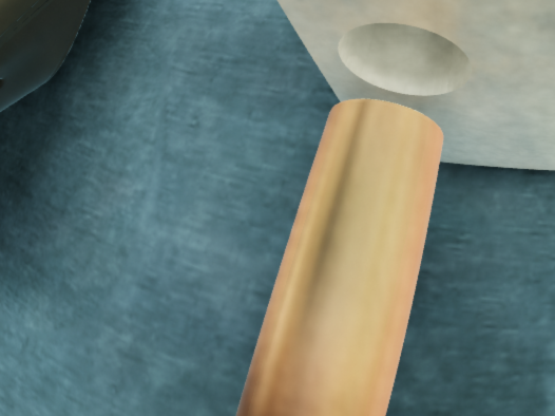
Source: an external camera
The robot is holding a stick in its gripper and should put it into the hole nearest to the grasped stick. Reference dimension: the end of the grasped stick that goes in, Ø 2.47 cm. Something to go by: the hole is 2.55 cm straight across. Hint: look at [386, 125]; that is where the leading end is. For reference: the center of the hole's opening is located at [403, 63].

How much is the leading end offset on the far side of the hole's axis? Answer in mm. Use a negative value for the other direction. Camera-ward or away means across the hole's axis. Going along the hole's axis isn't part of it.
14.8
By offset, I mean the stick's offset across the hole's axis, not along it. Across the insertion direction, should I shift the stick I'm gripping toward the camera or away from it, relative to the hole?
I should shift it toward the camera.
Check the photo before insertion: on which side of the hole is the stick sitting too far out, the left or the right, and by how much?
The left, 0.6 mm
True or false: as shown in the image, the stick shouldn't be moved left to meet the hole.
True
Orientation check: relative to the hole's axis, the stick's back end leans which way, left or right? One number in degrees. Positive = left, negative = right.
1
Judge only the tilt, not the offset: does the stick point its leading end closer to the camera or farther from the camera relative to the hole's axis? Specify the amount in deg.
farther, 2°
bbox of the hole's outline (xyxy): [338, 22, 471, 95]
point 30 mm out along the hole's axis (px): [368, 220]
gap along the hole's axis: 7.2 mm
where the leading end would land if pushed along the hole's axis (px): [393, 95]
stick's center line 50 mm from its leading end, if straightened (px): [329, 363]
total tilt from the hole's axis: 2°
